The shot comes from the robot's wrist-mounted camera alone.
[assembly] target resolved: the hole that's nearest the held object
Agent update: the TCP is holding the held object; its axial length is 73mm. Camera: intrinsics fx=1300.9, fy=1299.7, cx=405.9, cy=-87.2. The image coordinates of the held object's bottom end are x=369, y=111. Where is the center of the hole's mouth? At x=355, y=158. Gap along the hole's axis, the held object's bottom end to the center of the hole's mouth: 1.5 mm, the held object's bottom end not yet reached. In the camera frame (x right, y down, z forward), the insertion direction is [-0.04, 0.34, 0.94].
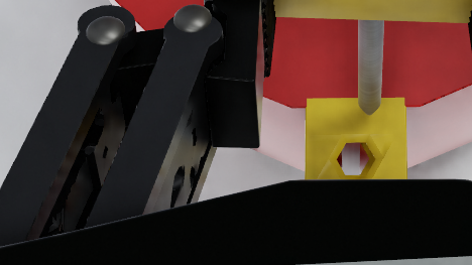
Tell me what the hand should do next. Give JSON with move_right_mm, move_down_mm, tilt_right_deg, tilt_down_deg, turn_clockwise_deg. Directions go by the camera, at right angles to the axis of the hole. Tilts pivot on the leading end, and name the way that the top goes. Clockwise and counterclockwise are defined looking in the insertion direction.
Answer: {"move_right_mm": -2.3, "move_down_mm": 7.9, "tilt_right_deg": 0, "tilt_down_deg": 10, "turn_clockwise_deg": 0}
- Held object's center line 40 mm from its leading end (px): x=371, y=14
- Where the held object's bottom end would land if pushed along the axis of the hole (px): x=369, y=113
